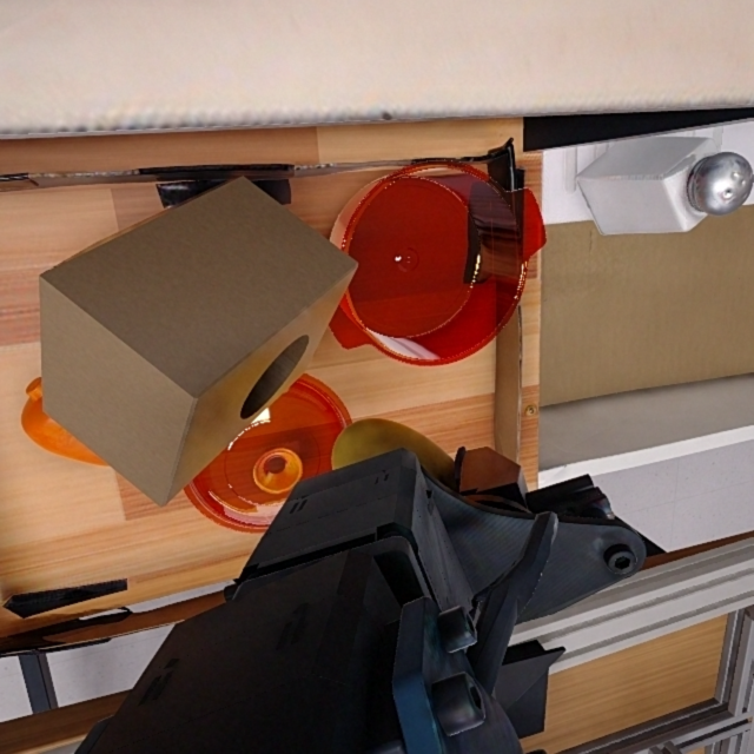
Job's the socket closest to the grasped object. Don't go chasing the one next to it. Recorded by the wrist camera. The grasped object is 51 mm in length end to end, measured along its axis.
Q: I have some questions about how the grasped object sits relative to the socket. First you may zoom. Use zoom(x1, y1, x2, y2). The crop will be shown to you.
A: zoom(200, 280, 400, 480)
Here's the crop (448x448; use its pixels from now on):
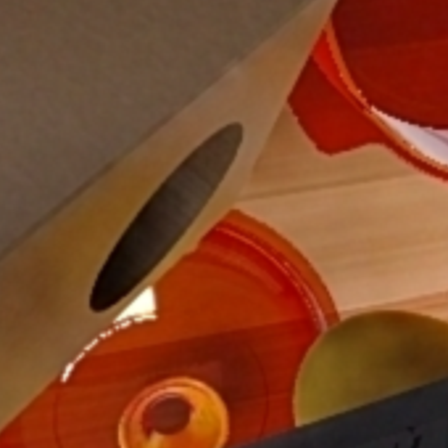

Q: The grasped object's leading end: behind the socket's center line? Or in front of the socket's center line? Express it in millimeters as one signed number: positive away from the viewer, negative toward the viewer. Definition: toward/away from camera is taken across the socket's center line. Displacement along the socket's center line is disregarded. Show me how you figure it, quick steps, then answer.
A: Leading end at (318,340), socket at (167,219)
Gap along the axis ≈ 28.4 mm
Pushed straight in, it lands at (160,216)
Its miss has a component of 6.7 px toward the viewer
Scale that way ≈ 1.43 px/mm
Offset = 6.7 / 1.43 = 4.7 mm
Final answer: -4.7

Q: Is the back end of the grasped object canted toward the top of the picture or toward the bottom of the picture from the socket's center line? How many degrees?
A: Down, 4 degrees

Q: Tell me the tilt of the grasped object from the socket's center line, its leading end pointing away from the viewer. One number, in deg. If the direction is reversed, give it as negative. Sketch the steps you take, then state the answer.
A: If it were straight, the grasped object would be seen about 87° from end-on
It's seen about 77° from end-on
Its back end leans 87 - 77 = 10° toward the viewer, so its leading end points away from the viewer
Final answer: 10
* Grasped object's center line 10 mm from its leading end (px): (371,388)
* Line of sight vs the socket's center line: 78 degrees
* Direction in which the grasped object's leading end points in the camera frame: [-0.73, -0.63, 0.25]
